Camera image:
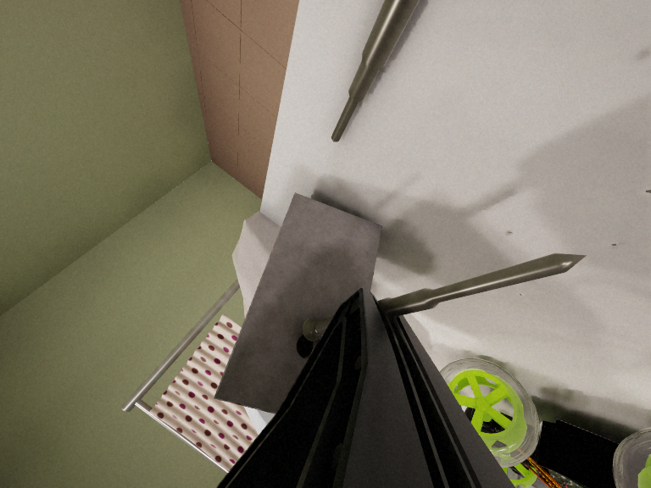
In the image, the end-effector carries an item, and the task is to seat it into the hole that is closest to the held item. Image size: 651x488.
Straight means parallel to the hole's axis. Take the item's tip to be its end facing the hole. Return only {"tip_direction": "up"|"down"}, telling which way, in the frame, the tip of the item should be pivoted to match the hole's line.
{"tip_direction": "up"}
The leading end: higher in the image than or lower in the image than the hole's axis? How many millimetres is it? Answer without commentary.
higher, 7 mm
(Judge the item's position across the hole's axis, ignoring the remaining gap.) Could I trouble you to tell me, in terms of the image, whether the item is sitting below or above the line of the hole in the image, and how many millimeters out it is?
Above, 7 mm
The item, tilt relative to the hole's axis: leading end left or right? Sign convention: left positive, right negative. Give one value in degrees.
10
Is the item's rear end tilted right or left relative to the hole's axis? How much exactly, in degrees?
right, 10°
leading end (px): (312, 329)
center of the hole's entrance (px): (308, 345)
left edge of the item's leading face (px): (301, 329)
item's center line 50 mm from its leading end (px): (373, 312)
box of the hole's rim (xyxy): [296, 333, 320, 359]
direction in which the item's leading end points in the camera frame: [-0.42, 0.39, 0.82]
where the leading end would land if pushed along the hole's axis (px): (309, 330)
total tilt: 10°
